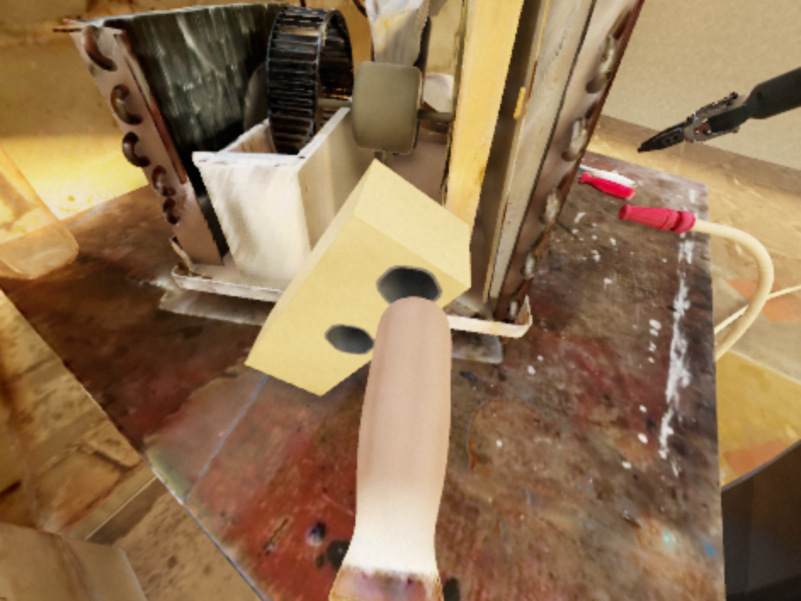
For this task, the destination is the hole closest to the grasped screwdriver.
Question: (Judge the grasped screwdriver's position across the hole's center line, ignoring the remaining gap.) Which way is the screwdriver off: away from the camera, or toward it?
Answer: toward

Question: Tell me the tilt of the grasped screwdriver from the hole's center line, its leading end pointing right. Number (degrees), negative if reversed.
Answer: -1

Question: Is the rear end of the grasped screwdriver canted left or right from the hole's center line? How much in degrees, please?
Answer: Right, 1°

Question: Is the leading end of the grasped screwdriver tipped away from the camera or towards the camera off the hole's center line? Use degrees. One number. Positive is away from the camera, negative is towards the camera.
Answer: -6

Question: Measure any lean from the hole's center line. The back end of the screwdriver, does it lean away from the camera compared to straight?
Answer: Yes
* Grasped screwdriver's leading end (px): (416, 308)
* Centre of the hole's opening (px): (408, 289)
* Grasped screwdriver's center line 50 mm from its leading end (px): (405, 421)
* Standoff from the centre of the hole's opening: 30.8 mm
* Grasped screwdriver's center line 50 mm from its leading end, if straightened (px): (403, 416)
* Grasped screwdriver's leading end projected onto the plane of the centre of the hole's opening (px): (421, 263)
